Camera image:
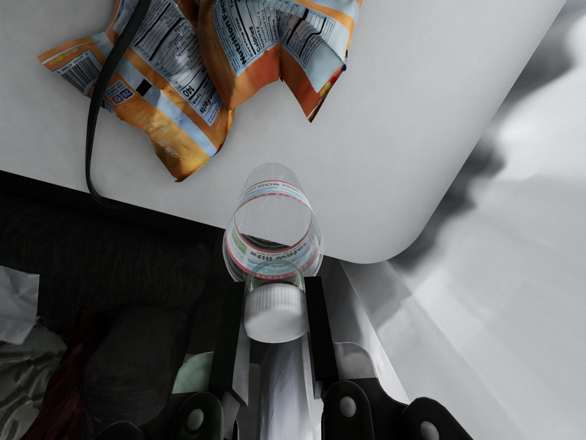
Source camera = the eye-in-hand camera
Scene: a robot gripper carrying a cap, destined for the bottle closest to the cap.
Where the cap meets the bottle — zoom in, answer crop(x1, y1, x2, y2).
crop(210, 240, 320, 350)
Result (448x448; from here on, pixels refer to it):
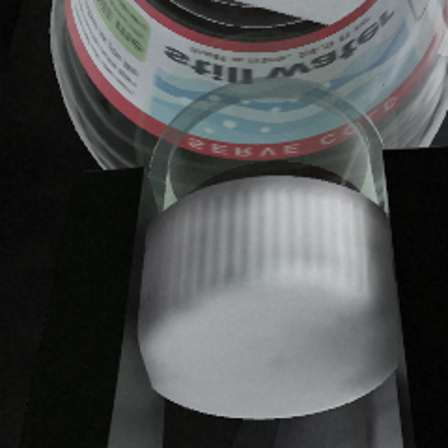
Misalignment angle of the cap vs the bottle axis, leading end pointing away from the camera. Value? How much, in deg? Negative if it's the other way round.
-15
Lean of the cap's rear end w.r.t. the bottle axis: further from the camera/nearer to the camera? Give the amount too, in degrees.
15° further
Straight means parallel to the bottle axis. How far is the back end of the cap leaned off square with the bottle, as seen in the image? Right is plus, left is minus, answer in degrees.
-2°
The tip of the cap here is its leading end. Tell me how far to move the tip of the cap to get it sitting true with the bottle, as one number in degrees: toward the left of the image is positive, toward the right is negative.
2°
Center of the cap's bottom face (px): [270, 255]
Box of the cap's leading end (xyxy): [140, 176, 399, 321]
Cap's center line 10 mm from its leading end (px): [272, 348]
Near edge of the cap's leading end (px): [266, 176]
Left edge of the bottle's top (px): [147, 193]
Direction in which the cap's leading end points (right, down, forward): [-0.07, -0.62, 0.78]
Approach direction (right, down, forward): [-0.10, -0.40, 0.91]
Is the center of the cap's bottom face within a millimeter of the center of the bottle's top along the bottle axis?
No
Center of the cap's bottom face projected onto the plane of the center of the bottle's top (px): [267, 183]
